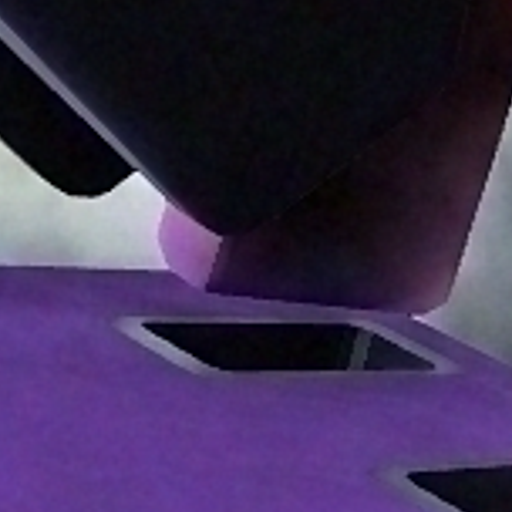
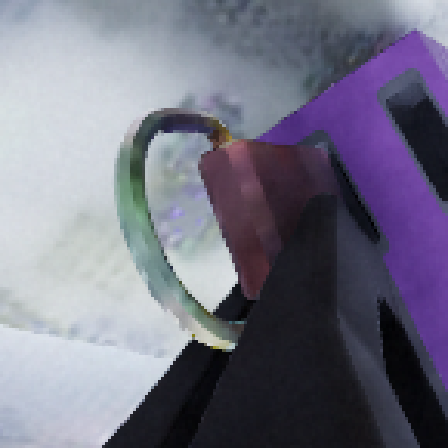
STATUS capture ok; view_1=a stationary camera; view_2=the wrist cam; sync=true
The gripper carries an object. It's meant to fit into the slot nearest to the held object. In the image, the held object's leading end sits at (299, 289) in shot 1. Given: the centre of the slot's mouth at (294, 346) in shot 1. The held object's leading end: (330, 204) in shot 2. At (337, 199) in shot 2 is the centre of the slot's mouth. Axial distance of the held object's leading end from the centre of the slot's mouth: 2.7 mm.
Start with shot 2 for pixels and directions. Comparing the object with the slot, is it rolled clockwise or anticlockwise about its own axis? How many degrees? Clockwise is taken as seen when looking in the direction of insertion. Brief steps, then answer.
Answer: Across its leading end, its midline runs from (310, 152) to (350, 257)
Matched to the slot, that would run from (303, 155) to (357, 253)
So it's rolled about 8° clockwise
Answer: 8° clockwise

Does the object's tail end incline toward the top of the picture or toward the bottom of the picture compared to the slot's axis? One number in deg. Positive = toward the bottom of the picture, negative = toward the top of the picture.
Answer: -1

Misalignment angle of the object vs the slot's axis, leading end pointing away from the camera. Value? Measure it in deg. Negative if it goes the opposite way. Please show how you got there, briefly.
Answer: If it were straight, the object would be seen about 23° from end-on
It's seen about 19° from end-on
Its tail end leans 23 - 19 = 4° nearer to the camera, so its leading end points further from the camera
Answer: +4
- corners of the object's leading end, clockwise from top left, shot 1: (142, 253), (384, 281), (448, 323), (201, 298)
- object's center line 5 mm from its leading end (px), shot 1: (330, 191)
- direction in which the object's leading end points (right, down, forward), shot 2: [0.29, 0.00, 0.96]
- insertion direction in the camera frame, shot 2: [0.34, -0.03, 0.94]
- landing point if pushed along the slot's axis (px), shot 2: (337, 202)
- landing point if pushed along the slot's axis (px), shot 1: (284, 343)

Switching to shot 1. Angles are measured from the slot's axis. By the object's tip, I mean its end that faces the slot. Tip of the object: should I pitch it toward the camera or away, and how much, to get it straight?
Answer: Toward, 2°

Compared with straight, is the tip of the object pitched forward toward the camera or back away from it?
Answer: The tip is pitched back away from the camera.

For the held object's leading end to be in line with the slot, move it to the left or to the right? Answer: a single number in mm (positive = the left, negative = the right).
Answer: -0.5
